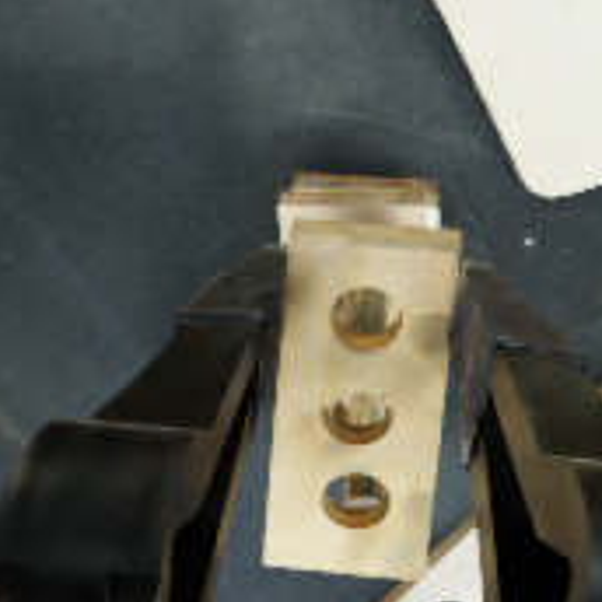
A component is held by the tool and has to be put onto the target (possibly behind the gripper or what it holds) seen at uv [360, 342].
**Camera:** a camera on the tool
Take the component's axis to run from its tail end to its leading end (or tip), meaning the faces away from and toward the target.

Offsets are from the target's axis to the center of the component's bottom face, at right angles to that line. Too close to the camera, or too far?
Too close.
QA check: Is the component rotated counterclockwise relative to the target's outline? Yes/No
No
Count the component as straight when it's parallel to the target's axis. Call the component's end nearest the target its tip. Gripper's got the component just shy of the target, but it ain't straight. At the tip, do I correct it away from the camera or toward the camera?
Toward
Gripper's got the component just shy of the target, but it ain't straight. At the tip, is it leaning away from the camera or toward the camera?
Away
